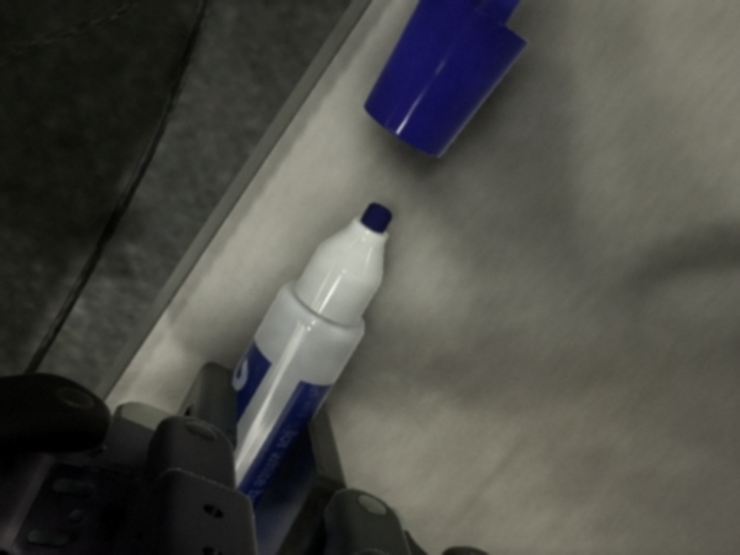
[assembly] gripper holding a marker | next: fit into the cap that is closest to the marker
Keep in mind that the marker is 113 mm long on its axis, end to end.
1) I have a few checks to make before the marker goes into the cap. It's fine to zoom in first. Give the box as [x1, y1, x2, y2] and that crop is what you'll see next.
[210, 30, 500, 320]
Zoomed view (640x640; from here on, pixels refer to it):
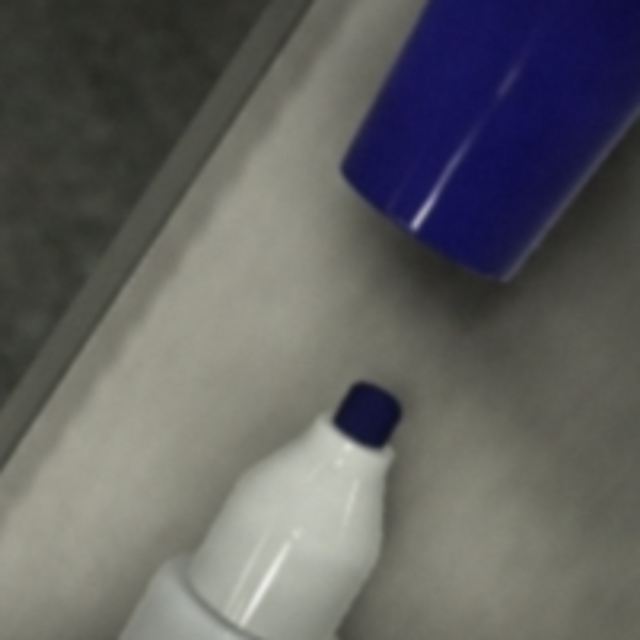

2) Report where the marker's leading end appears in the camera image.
[384, 386]

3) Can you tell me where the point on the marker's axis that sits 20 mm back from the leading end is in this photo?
[265, 592]

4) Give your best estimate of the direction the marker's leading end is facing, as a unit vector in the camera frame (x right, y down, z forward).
[0.49, -0.82, -0.30]

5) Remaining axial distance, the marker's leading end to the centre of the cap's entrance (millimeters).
12.9 mm

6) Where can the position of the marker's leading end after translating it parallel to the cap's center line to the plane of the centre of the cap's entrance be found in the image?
[475, 249]

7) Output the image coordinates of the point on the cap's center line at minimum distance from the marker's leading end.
[333, 362]

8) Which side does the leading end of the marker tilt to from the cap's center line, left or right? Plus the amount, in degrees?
Left, 3°

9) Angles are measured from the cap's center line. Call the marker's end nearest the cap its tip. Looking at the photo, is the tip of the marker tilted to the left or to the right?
To the left.

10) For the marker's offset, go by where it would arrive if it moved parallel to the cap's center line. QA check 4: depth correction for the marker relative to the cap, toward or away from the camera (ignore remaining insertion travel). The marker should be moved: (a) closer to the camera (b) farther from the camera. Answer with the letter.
a

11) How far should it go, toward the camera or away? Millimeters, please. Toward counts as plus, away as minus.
+2.8 mm

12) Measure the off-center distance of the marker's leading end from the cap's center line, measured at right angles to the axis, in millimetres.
5.2 mm
